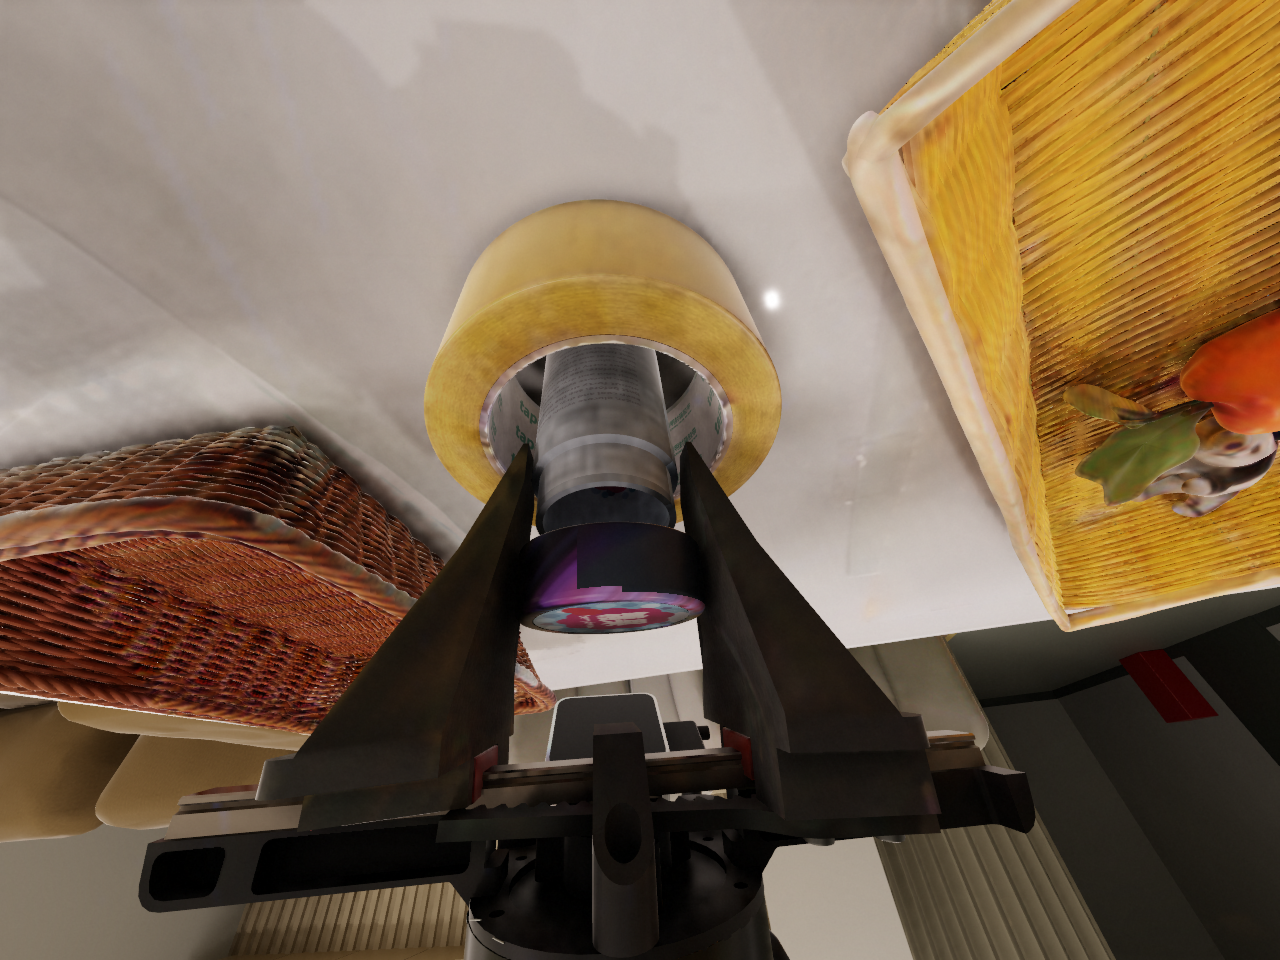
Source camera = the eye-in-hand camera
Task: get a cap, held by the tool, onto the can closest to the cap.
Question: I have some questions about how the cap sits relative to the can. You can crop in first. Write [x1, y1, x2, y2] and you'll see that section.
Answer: [530, 420, 790, 680]
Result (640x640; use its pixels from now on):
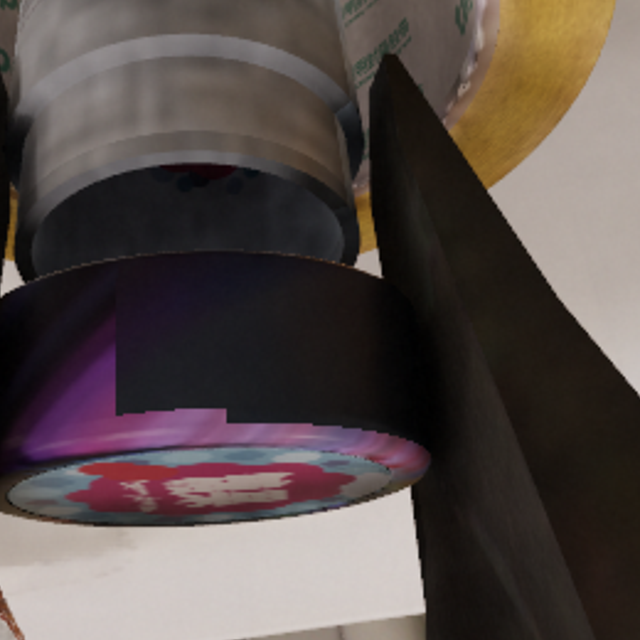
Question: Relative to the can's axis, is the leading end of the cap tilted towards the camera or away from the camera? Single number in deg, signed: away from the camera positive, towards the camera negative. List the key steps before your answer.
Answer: If it were straight, the cap would be seen about 62° from end-on
It's seen about 71° from end-on
Its back end leans 71 - 62 = 9° away from the camera, so its leading end points towards the camera
So: -9
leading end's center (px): [198, 334]
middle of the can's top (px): [189, 258]
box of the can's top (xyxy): [14, 150, 360, 340]
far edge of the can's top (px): [192, 341]
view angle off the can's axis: 57°
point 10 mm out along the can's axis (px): [192, 335]
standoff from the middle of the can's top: 8.0 mm
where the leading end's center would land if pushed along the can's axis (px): [196, 274]
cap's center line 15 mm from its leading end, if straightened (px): [202, 462]
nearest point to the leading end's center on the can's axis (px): [191, 319]
